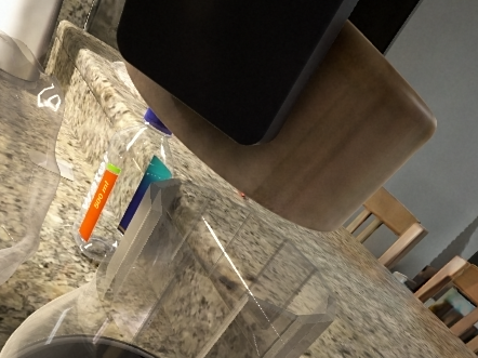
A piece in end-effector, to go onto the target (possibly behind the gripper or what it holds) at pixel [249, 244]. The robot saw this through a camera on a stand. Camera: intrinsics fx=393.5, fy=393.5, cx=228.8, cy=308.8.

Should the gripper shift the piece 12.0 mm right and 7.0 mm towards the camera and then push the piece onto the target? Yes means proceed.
No. Tilt the piece's top 5° left and 6° away from the camera, pivoting on its bottom. Then make that move, and push it straight on.
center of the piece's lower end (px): (243, 140)
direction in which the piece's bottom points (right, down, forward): [-0.58, 0.61, 0.54]
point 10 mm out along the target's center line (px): (280, 201)
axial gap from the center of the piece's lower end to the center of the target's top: 14.0 mm
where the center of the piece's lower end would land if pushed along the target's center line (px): (206, 201)
